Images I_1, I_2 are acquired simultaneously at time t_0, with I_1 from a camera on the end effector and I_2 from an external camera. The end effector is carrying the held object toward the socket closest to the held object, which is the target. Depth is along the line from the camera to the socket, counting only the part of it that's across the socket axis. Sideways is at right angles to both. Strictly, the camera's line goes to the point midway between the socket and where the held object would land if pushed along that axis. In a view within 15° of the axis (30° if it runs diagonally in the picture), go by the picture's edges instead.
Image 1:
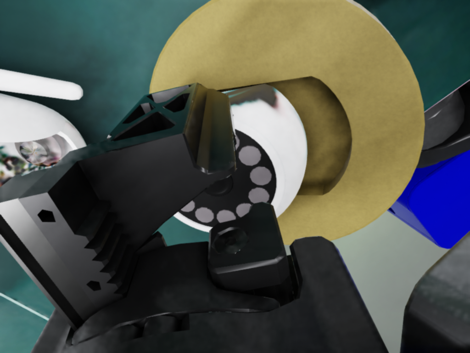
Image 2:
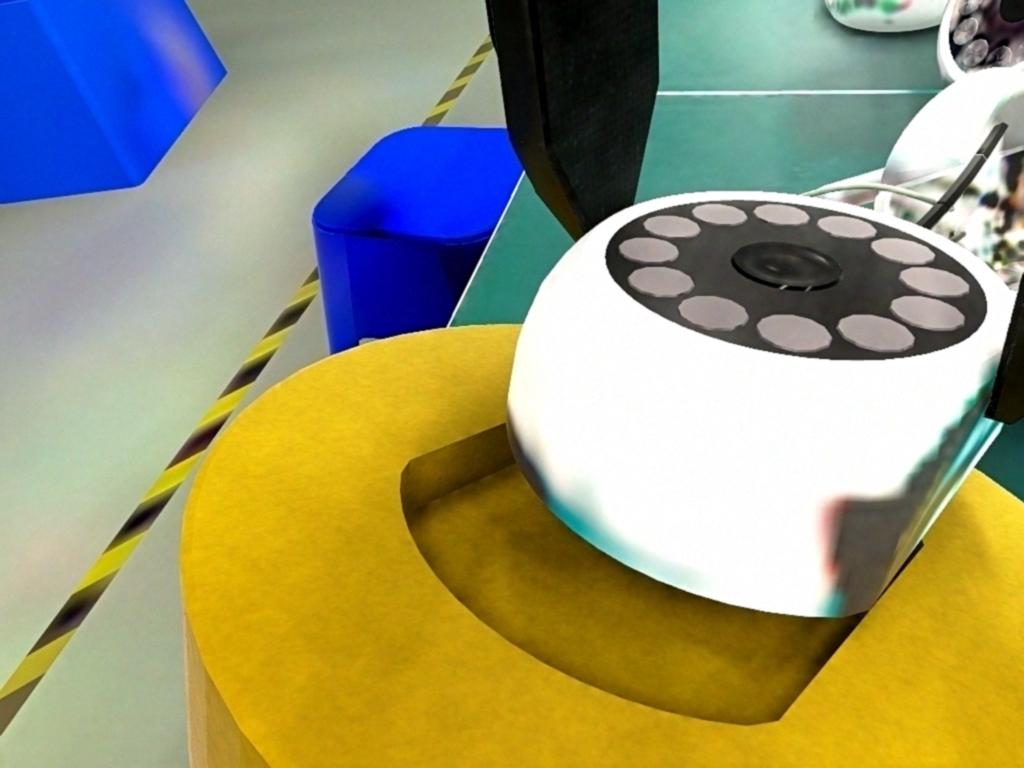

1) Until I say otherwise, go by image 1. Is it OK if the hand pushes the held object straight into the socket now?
No. Swing the held object's tail end 8° to the left and 7° further from the camera, pivoting on its leading end. Move the held object 15.4 mm to the right and 11.4 mm nearer to the camera. Then guide it straight in.
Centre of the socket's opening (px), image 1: (266, 145)
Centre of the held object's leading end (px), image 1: (226, 152)
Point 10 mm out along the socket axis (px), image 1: (261, 153)
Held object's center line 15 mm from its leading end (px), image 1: (221, 166)
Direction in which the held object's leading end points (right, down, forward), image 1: [0.14, -0.51, 0.85]
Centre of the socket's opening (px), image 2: (667, 502)
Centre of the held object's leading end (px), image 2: (750, 423)
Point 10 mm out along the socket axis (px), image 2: (683, 448)
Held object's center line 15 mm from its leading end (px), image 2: (767, 346)
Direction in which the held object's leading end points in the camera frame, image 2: [-0.01, 0.83, 0.56]
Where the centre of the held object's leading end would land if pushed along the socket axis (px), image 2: (735, 469)
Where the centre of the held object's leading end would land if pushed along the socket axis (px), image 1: (232, 144)
